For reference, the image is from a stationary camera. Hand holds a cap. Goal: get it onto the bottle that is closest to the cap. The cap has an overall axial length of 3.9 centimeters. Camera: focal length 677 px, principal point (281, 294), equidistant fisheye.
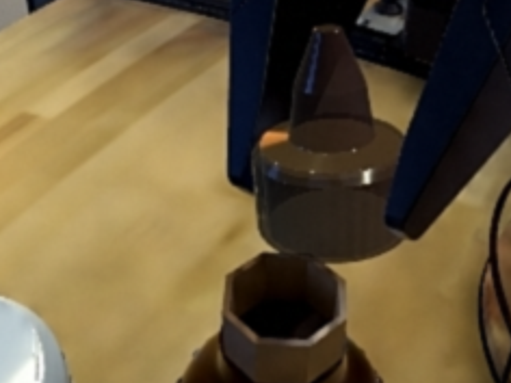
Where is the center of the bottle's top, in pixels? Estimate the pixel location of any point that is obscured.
(284, 296)
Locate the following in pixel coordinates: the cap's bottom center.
(334, 220)
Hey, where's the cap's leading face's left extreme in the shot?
(257, 221)
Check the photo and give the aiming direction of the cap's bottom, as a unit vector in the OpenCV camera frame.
[0.07, 0.79, 0.61]
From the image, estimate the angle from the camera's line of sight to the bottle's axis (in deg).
41 degrees
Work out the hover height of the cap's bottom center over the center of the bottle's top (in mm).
7.3 mm
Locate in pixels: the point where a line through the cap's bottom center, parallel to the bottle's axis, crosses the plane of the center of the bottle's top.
(332, 247)
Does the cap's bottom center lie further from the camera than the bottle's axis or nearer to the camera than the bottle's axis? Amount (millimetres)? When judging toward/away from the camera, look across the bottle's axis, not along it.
further, 14.3 mm
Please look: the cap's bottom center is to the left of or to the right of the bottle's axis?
right
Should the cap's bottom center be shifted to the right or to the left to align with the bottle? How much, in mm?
left, 8.5 mm
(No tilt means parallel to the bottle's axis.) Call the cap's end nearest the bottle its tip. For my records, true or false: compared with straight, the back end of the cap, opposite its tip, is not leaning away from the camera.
False
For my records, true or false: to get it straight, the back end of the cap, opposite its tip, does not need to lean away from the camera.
True
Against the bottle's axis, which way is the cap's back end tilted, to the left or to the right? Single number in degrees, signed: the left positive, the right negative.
6
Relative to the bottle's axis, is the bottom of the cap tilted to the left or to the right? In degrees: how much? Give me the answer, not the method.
right, 6 degrees
